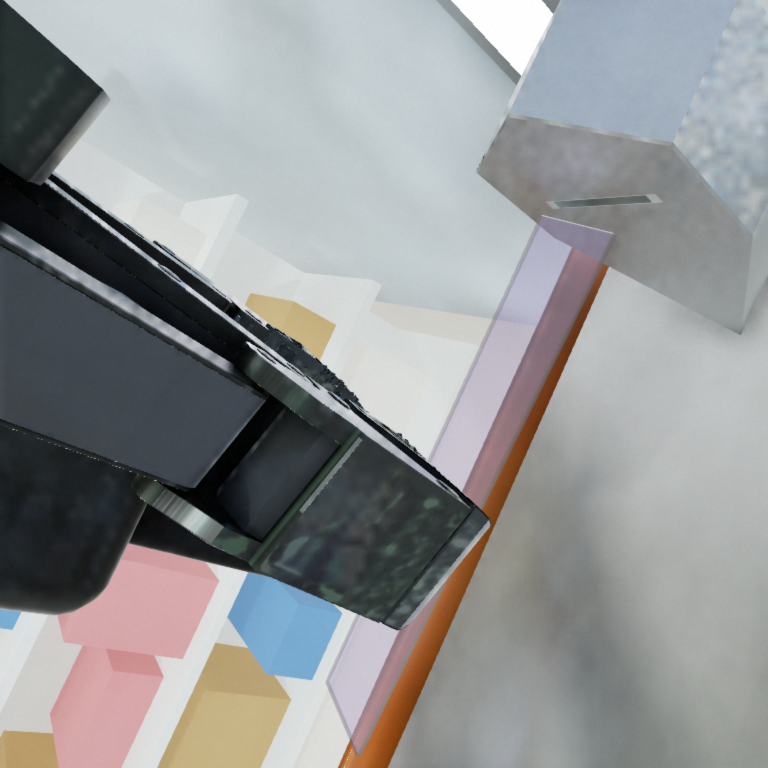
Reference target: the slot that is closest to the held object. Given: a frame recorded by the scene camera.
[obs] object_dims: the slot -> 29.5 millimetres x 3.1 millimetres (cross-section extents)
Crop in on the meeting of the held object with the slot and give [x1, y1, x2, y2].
[328, 90, 768, 530]
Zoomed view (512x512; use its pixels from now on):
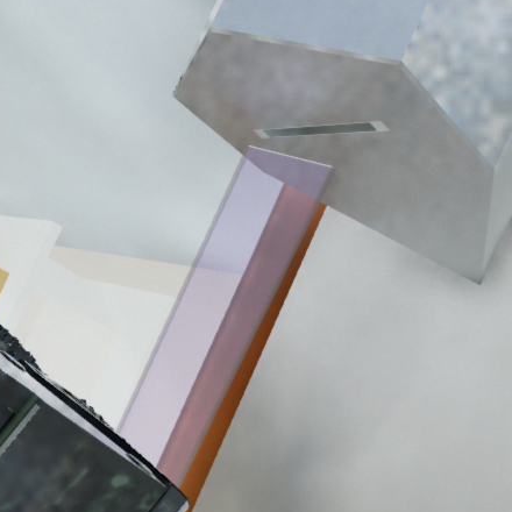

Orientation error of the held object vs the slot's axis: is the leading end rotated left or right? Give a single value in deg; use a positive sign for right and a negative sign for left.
1

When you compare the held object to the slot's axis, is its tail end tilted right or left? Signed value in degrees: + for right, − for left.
-1

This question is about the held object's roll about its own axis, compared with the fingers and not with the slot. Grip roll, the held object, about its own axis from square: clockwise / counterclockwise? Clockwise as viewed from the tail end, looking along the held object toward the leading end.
Counterclockwise

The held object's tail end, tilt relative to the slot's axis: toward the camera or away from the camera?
Away

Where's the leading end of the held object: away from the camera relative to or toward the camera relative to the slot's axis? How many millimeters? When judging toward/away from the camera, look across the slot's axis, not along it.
0 mm

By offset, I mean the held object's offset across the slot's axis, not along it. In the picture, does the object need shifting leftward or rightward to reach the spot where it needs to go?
It needs shifting rightward.

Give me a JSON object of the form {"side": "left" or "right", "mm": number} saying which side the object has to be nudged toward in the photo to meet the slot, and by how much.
{"side": "right", "mm": 3}

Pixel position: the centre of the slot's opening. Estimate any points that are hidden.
[315, 130]

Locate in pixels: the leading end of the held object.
[288, 156]

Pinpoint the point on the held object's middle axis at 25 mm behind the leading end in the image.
[238, 261]

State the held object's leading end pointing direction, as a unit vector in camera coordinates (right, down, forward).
[0.39, -0.90, -0.22]

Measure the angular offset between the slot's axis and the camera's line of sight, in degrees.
65

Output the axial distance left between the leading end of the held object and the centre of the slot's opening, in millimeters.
7

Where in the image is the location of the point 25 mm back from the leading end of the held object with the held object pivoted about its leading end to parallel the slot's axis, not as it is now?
[241, 259]

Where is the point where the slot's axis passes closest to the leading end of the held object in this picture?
[301, 160]

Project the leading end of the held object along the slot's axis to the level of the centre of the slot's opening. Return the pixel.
[302, 125]
